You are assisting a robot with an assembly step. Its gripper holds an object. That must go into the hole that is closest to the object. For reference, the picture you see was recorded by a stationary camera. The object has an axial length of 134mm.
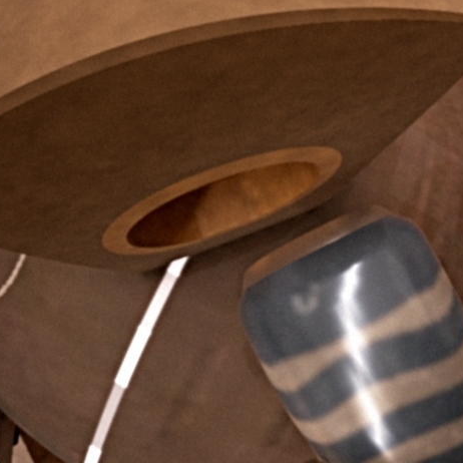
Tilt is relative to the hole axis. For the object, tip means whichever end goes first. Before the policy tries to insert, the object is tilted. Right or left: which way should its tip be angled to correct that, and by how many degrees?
Right, 2 degrees

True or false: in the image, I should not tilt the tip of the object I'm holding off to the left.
True
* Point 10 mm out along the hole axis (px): [240, 247]
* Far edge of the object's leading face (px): [311, 255]

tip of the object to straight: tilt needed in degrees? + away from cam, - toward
-8°
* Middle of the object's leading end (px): [314, 244]
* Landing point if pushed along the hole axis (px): [289, 189]
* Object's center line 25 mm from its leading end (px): [357, 325]

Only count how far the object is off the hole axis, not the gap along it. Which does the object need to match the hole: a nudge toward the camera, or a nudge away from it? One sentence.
It needs a nudge toward the camera.

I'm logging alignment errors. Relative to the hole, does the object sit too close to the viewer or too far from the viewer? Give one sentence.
It sits too far from the viewer.

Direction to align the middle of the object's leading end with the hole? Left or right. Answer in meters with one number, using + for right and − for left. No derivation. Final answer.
-0.018

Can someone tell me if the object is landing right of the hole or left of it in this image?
It's landing right of it.
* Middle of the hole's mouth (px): [226, 212]
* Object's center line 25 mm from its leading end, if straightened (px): [351, 325]
